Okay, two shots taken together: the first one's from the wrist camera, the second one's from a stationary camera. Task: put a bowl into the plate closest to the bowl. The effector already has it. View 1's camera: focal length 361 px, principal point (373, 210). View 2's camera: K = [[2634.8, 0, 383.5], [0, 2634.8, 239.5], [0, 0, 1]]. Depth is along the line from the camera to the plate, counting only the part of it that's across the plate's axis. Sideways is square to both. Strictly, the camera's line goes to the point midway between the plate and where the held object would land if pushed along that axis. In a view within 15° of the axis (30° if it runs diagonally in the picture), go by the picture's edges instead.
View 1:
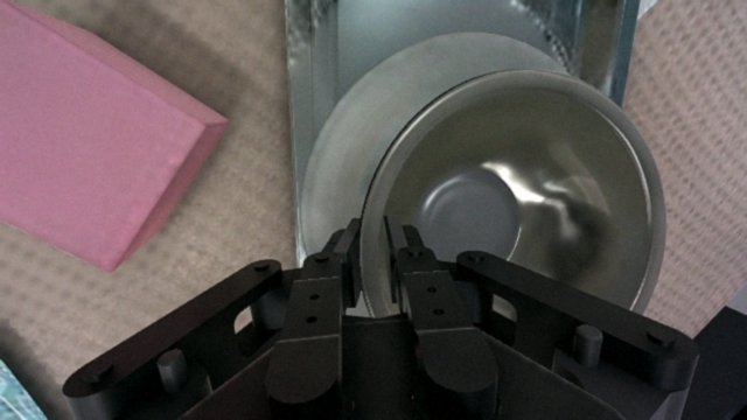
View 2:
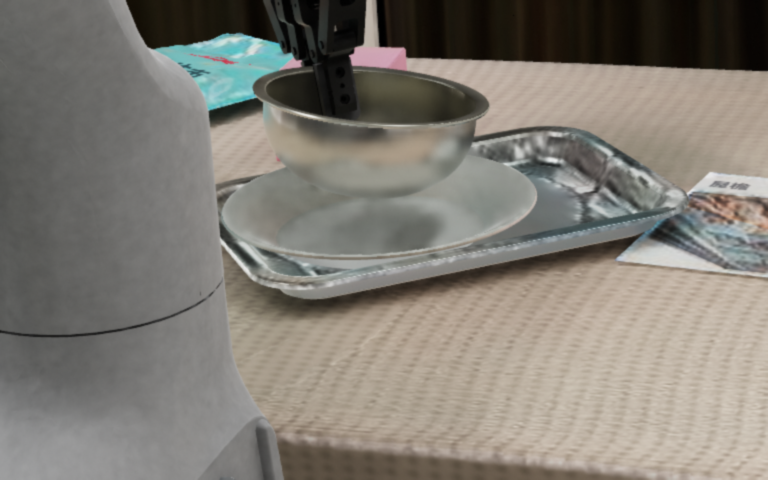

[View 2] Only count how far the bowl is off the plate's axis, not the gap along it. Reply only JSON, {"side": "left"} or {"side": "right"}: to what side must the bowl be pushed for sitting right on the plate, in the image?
{"side": "right"}

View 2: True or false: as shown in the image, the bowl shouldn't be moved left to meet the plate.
True

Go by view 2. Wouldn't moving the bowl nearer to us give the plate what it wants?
Yes

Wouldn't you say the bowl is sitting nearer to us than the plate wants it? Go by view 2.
No

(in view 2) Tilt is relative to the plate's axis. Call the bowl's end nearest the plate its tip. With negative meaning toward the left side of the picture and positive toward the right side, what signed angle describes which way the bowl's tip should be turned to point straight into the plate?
+9°

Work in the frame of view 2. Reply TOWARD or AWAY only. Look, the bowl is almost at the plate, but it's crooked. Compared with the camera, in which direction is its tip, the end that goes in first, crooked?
TOWARD

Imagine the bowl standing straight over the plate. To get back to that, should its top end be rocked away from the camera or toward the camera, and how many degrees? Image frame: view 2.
Toward the camera, 3 degrees.
